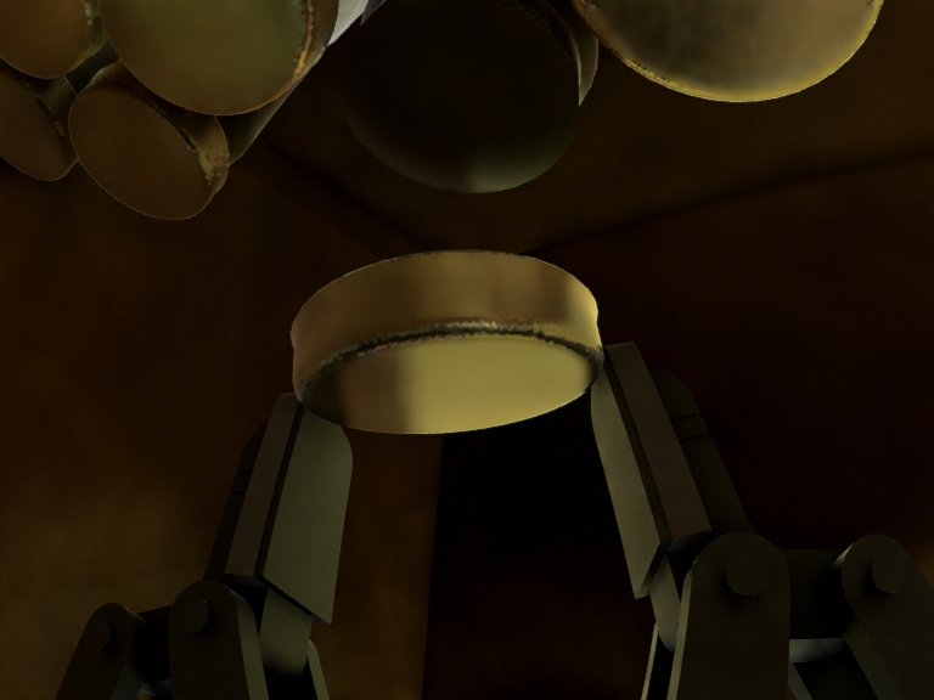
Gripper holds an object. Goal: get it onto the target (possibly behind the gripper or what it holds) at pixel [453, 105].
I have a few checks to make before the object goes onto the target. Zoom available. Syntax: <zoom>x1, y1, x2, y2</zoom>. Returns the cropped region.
<zoom>150, 0, 720, 570</zoom>
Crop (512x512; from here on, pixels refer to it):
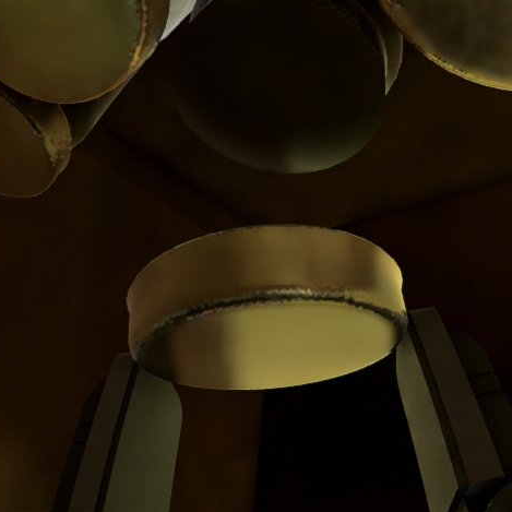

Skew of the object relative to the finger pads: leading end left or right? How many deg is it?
0°

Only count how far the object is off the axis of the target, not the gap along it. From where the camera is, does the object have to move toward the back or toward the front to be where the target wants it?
front

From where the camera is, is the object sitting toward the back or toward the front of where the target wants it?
back

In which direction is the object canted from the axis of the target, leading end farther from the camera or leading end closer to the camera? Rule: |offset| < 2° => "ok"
ok

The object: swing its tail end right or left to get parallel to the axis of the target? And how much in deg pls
Left, 16°

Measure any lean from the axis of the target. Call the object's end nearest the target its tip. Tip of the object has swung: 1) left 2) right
1

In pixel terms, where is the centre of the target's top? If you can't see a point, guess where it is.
[273, 95]

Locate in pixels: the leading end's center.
[265, 304]

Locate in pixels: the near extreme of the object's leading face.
[298, 222]

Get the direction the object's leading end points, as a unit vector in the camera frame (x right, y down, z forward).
[-0.10, -0.91, 0.40]

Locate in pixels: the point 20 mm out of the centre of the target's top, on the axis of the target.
[248, 159]

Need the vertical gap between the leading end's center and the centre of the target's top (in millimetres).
33.5 mm

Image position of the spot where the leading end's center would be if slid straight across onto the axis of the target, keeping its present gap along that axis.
[226, 222]
